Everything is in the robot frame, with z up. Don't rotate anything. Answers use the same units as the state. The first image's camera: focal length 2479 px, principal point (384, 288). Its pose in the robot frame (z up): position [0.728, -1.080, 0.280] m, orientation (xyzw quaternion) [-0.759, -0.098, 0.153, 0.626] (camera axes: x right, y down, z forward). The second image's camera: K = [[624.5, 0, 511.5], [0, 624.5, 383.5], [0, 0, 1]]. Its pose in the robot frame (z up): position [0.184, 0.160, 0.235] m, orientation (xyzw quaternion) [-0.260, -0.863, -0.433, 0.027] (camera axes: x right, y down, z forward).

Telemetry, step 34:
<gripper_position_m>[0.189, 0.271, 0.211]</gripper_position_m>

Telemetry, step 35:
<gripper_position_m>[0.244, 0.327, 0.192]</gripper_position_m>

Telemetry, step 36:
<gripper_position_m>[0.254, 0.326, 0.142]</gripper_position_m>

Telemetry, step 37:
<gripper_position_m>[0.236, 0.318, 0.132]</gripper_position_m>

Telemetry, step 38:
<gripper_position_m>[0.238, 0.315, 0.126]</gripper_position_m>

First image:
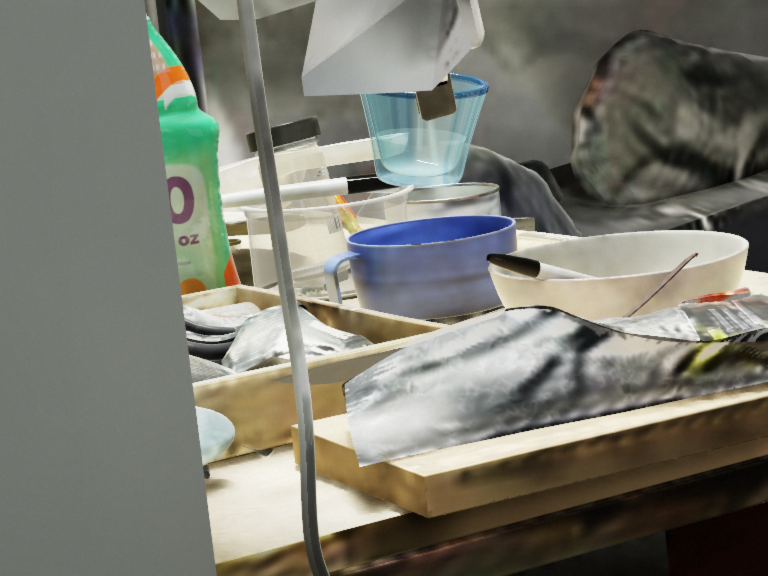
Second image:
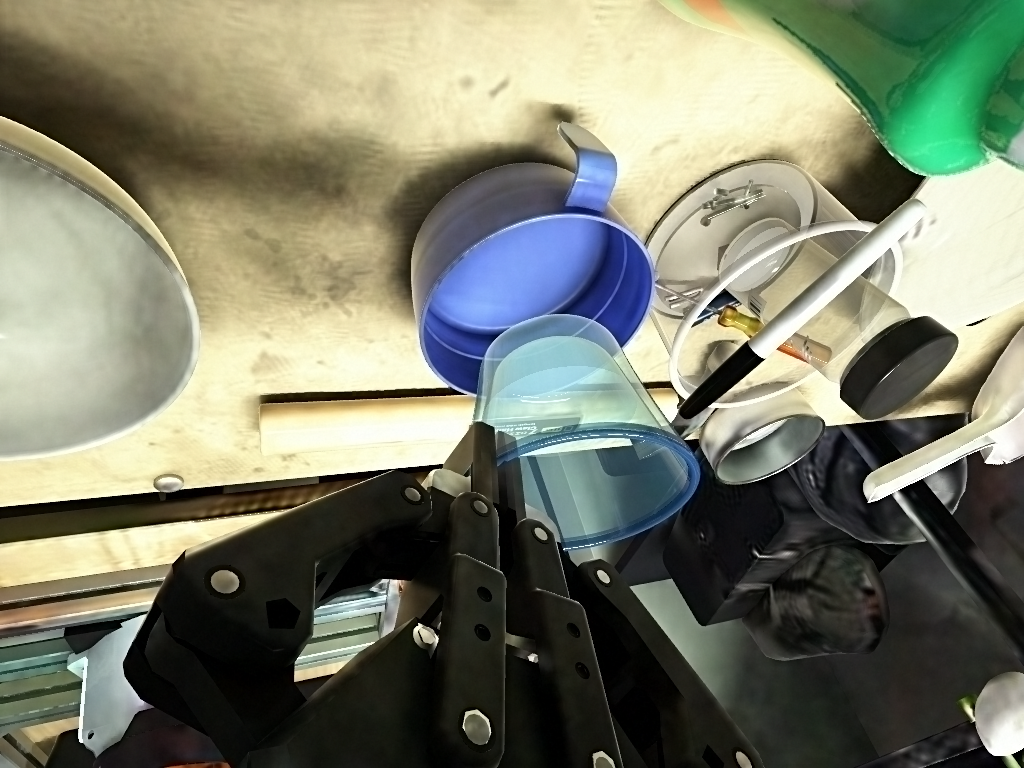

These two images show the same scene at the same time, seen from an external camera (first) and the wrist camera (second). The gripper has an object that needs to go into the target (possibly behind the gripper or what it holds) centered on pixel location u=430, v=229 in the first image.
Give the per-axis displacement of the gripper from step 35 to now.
[-0.006, -0.012, -0.066]
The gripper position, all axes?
[0.238, 0.315, 0.126]
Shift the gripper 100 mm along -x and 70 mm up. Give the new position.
[0.138, 0.315, 0.196]
